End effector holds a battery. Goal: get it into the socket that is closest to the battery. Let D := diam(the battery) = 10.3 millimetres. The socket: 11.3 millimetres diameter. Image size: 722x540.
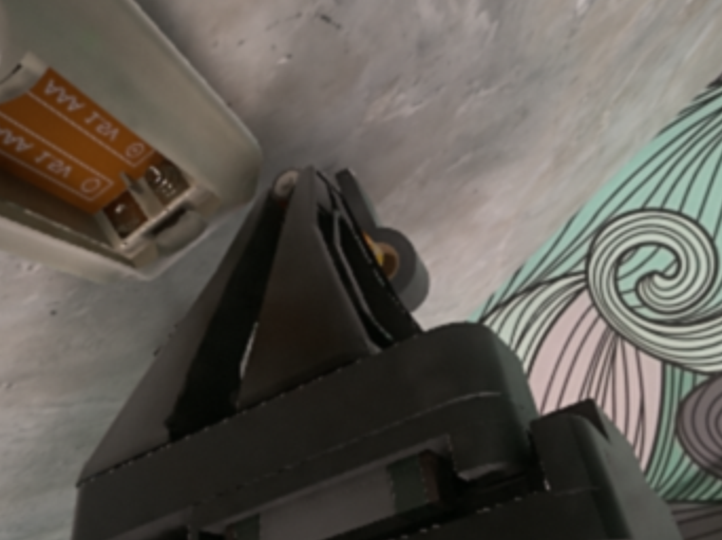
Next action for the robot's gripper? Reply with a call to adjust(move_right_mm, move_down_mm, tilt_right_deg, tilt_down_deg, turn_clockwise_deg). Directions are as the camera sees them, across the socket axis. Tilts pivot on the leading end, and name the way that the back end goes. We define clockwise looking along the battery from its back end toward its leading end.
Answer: adjust(1.6, -1.4, 15, 15, 0)

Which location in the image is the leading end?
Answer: [368, 262]

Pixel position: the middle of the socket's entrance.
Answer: [378, 262]

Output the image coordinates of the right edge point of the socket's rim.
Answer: [396, 262]

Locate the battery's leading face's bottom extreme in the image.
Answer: [366, 277]

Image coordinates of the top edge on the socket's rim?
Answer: [378, 245]

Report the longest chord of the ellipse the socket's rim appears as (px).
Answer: 37

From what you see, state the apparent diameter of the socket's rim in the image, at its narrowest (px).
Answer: 34

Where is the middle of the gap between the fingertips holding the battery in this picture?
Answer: [300, 195]

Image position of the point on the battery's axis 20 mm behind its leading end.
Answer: [334, 229]

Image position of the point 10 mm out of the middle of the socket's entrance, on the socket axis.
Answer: [371, 255]

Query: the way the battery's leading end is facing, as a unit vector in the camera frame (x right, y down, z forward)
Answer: [0.43, 0.46, 0.78]

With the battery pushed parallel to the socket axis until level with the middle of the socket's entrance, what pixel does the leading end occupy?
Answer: [373, 267]

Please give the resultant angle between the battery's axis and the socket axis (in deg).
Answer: 22
